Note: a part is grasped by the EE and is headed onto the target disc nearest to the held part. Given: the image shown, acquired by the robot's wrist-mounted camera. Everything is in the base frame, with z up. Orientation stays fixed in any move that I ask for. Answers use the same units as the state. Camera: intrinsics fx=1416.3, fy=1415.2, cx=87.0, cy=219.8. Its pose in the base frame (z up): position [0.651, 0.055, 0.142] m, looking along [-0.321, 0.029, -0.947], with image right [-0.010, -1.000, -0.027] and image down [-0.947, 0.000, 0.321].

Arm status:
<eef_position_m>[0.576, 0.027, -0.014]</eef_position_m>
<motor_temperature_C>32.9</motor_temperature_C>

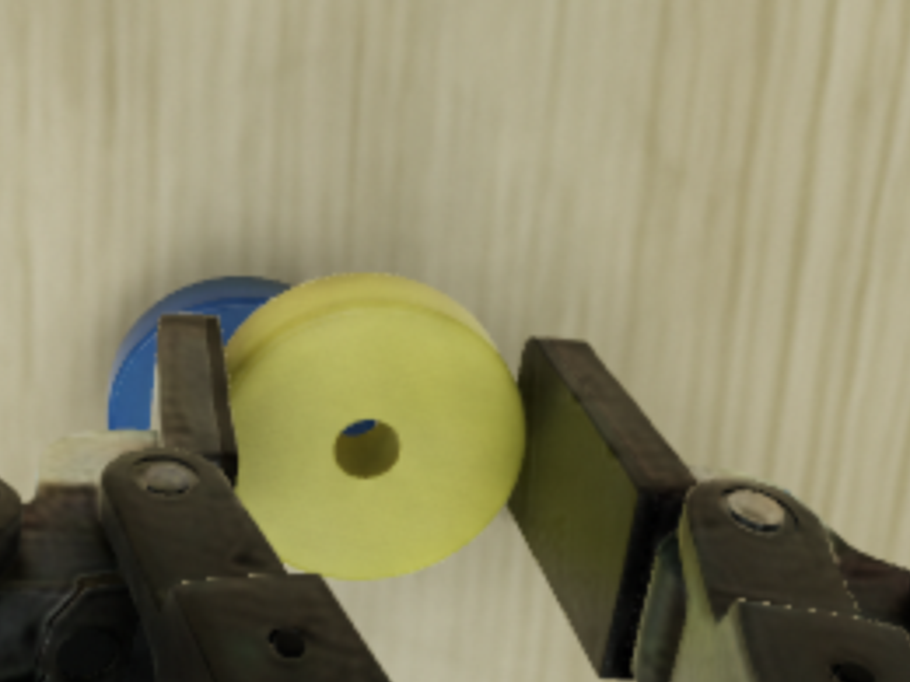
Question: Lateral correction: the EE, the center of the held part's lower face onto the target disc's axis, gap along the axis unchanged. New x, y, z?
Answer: [0.564, 0.039, -0.014]
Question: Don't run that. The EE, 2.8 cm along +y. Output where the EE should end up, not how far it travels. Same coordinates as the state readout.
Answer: [0.576, 0.055, -0.014]
